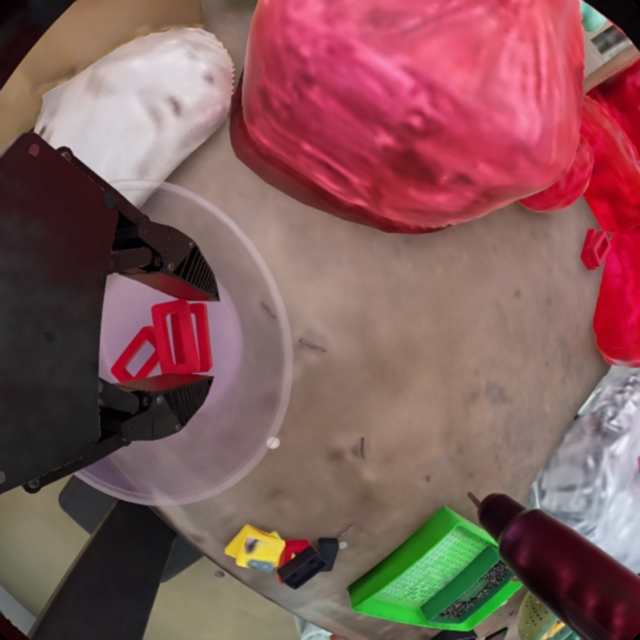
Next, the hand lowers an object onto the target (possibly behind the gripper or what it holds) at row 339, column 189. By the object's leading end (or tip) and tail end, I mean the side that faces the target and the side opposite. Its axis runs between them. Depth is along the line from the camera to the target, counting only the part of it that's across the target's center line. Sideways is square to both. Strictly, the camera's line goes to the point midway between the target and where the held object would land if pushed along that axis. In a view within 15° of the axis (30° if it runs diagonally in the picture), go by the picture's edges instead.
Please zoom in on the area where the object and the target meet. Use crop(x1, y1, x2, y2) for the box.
crop(120, 270, 240, 390)
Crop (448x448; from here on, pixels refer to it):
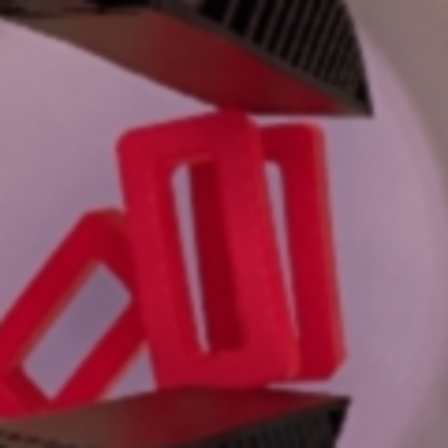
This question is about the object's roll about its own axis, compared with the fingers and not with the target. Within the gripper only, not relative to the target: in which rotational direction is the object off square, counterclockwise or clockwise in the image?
Counterclockwise
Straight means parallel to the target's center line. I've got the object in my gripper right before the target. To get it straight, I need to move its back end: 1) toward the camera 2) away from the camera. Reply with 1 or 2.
2
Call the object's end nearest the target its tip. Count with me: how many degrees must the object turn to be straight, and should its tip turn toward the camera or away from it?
4.4 degrees, toward the camera.
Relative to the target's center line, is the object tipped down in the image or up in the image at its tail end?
Up
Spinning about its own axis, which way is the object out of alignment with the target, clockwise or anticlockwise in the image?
It's out anticlockwise.
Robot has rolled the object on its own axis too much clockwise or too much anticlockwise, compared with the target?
anticlockwise
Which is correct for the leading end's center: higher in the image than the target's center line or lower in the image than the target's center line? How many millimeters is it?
Higher, 3.2 mm
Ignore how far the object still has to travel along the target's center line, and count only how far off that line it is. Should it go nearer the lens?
Yes
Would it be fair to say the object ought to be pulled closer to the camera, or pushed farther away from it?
pulled
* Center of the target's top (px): (257, 257)
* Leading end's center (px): (215, 256)
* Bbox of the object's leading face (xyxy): [134, 113, 305, 399]
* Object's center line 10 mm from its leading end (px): (198, 255)
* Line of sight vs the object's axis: 16.8°
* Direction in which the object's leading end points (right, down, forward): [-0.17, 0.08, 0.98]
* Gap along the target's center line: 3.6 mm
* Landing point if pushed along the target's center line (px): (221, 254)
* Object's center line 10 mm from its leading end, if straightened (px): (197, 263)
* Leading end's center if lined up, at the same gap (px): (252, 260)
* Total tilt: 8.5°
